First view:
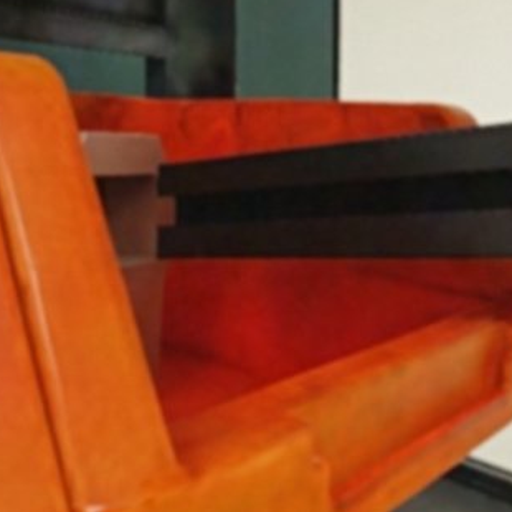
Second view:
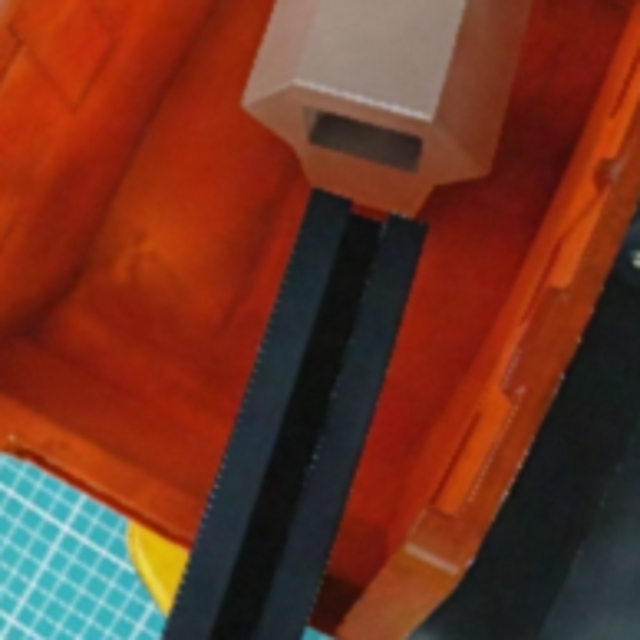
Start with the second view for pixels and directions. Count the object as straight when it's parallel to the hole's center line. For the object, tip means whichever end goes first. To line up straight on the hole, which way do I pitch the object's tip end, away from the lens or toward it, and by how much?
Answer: Toward the lens, 6°
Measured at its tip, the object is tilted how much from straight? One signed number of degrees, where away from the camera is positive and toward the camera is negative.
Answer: +6°
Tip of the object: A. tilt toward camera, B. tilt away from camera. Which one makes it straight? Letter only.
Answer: A
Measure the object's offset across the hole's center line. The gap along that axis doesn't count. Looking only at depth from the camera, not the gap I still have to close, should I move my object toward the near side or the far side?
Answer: Toward the far side.
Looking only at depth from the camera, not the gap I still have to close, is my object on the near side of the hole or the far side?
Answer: It's on the near side.
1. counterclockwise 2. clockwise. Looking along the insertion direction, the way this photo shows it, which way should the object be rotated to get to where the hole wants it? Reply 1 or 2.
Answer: 1
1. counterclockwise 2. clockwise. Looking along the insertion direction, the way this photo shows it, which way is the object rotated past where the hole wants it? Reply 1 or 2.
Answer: 2
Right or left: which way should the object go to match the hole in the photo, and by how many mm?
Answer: Left, 4.2 mm
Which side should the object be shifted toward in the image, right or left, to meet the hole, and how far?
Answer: Left, 4.2 mm
